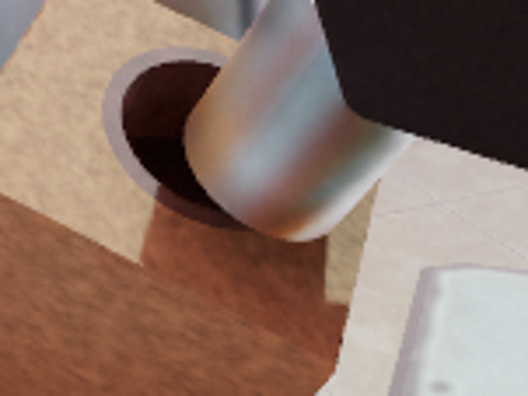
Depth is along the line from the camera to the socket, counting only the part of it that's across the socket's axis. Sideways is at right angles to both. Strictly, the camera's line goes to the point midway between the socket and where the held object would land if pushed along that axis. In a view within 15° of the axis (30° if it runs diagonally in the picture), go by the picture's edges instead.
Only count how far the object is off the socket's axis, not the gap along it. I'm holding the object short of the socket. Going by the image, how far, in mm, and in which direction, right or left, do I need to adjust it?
5.8 mm, left
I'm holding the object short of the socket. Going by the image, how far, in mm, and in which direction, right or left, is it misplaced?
5.8 mm, right
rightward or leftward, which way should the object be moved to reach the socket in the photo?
leftward
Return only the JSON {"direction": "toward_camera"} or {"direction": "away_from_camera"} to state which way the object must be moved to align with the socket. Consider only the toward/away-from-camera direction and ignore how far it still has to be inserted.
{"direction": "away_from_camera"}
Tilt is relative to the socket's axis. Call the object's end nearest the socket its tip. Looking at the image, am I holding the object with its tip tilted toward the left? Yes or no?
Yes
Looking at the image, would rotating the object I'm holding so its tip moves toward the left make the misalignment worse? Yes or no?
Yes
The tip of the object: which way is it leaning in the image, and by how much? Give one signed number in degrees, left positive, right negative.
5°
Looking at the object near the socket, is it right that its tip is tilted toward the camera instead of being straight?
Yes
